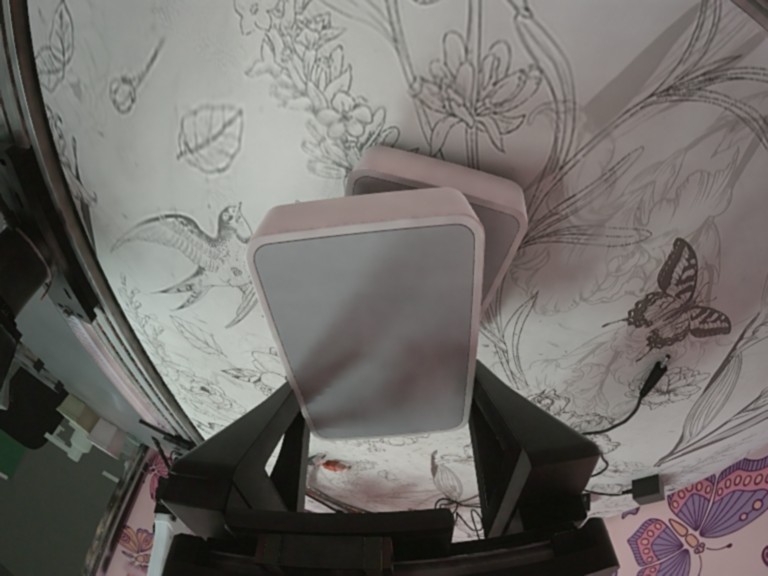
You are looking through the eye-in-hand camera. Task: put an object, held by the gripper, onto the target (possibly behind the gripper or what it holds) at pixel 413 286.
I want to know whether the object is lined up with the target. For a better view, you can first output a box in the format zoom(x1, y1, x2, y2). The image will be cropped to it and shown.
zoom(180, 0, 640, 460)
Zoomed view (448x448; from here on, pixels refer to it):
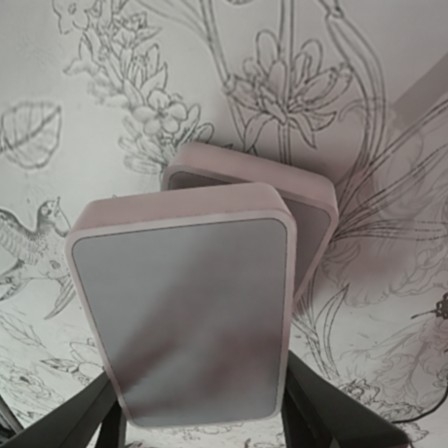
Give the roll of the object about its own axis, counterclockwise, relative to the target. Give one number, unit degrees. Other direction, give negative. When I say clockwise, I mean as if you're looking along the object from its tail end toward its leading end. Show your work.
Across its leading end, its midline runs from (109, 316) to (277, 300)
Matched to the target, that would run from (107, 298) to (273, 317)
So it's rolled about 15° counterclockwise
Answer: 15
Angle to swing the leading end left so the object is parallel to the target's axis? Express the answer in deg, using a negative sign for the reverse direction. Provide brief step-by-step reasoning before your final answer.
Leading end at (192, 308)
20 mm back along its center line: (193, 345)
If it were straight, that would be at (179, 351)
The difference has a component of 12.2 px right
At about 2.86 px/mm, that's 12.2 / 2.86 = 4.3 mm
Its tail end leans asin(4.3 / 20) = 12° that way, so its leading end points left
Answer: -12
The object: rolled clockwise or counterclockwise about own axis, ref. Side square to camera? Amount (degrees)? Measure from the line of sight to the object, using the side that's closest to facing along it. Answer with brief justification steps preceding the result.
Across its leading end, its midline runs from (109, 316) to (277, 300)
Square to the camera, that would run from (108, 310) to (276, 306)
So it's rolled about 5° counterclockwise
Answer: 5° counterclockwise
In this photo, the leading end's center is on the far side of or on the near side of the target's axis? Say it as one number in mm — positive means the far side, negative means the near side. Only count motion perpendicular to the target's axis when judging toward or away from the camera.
-2.8
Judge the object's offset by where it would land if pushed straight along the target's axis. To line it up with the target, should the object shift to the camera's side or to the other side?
the other side
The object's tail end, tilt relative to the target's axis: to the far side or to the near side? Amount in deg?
13° to the near side
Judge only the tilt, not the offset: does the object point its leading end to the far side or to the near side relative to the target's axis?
Far side
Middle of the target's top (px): (227, 278)
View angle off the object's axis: 39°
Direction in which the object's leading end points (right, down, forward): [-0.03, -0.57, 0.82]
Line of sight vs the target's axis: 46°
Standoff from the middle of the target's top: 23.5 mm
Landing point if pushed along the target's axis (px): (205, 267)
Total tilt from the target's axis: 18°
